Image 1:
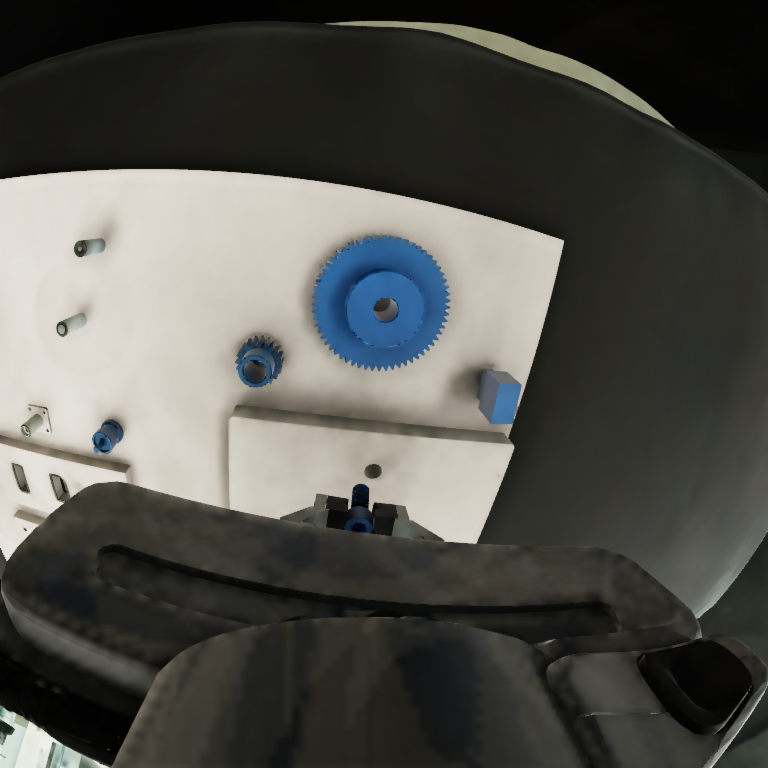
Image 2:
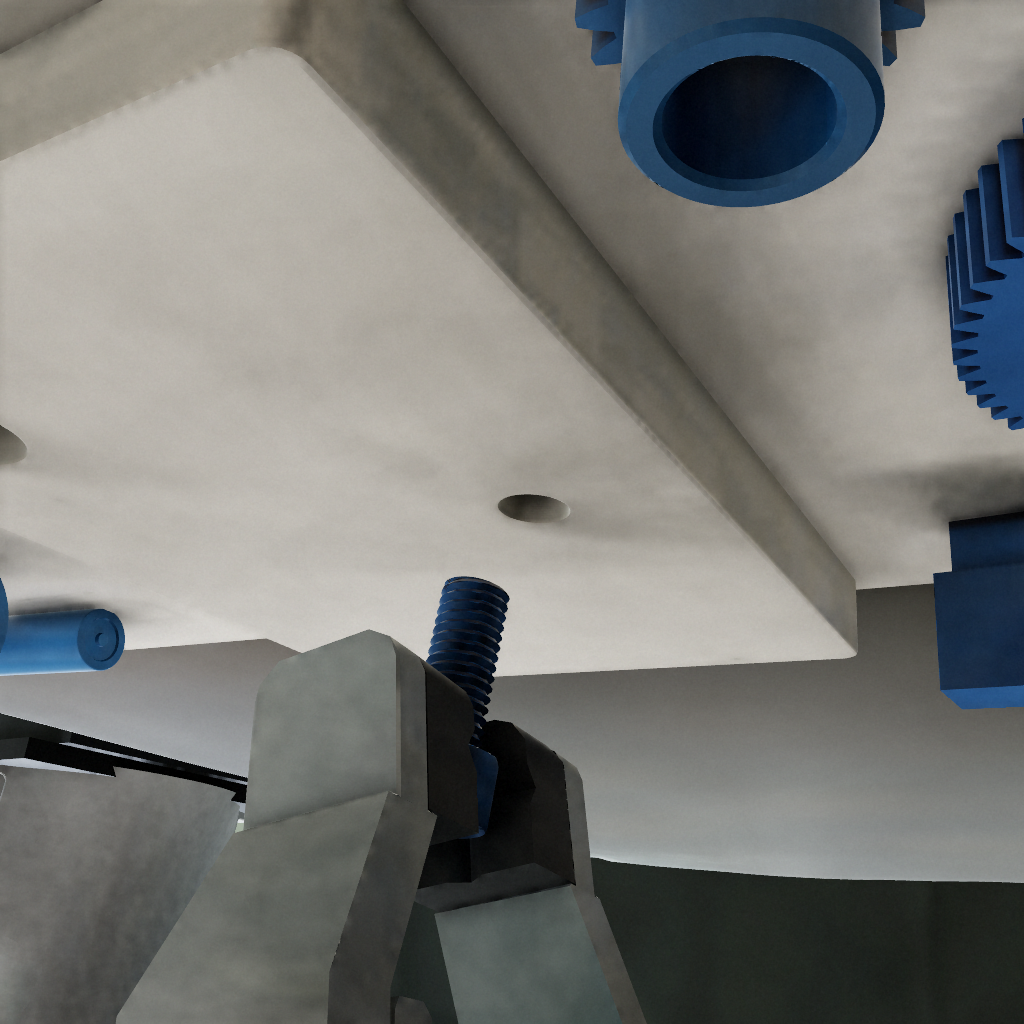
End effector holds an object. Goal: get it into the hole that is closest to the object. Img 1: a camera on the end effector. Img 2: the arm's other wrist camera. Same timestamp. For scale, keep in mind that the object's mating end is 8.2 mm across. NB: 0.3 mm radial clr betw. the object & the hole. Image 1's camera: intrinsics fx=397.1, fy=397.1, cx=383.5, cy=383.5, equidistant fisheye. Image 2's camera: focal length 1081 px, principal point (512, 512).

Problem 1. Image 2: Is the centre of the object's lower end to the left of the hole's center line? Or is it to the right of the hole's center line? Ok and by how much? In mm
Left, 6 mm

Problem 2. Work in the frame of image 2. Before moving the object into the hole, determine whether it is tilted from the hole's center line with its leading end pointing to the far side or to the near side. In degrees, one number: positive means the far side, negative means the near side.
6

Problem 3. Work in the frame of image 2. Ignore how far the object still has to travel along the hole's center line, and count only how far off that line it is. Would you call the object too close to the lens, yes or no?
Yes

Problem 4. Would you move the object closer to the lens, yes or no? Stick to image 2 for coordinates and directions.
No

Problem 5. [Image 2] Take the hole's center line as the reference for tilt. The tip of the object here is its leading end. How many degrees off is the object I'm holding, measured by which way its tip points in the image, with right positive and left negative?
5°
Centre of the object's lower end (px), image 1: (360, 489)
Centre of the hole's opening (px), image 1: (373, 471)
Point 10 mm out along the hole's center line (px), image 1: (375, 482)
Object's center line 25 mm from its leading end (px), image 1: (358, 523)
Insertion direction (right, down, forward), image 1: [-0.13, -0.38, 0.92]
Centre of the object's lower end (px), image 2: (476, 589)
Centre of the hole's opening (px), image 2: (533, 510)
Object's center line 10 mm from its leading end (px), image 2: (460, 667)
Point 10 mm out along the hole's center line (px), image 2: (527, 583)
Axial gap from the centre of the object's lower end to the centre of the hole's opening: 13 mm
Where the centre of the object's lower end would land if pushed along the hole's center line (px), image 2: (487, 491)
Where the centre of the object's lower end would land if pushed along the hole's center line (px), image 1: (358, 474)
